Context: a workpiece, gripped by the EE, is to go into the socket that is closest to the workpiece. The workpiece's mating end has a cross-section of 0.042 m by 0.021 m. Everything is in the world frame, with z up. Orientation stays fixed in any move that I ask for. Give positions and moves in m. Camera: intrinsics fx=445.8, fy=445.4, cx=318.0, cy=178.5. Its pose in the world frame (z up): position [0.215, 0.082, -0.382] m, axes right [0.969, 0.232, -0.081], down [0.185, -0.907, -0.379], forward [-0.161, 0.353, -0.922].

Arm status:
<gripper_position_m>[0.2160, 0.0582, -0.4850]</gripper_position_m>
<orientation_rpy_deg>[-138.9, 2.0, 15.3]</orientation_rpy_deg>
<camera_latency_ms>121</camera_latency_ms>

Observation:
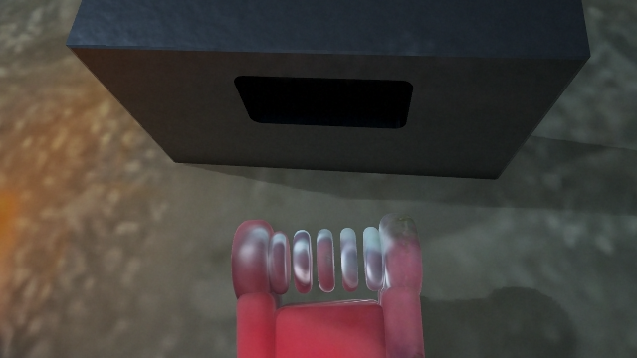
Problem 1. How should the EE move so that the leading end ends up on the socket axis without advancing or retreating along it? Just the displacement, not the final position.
[-0.0028, -0.0004, 0.0006]
